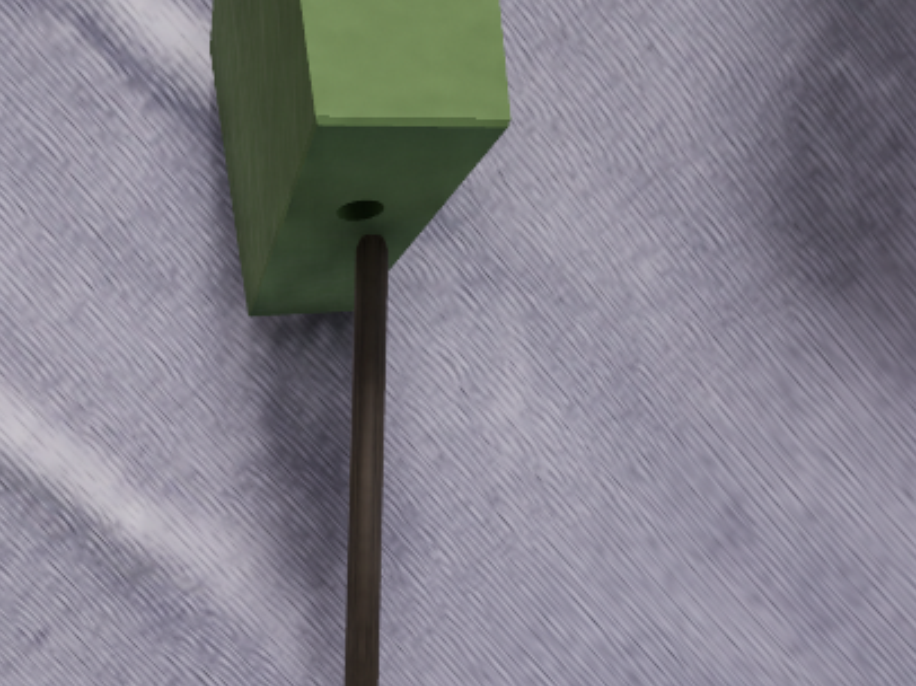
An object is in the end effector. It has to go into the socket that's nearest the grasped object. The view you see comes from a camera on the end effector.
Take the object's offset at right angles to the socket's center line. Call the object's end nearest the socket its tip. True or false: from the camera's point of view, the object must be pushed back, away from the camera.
False
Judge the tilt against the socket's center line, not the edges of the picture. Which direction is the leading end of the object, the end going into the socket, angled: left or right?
right
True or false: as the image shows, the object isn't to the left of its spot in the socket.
True
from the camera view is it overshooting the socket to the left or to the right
to the right
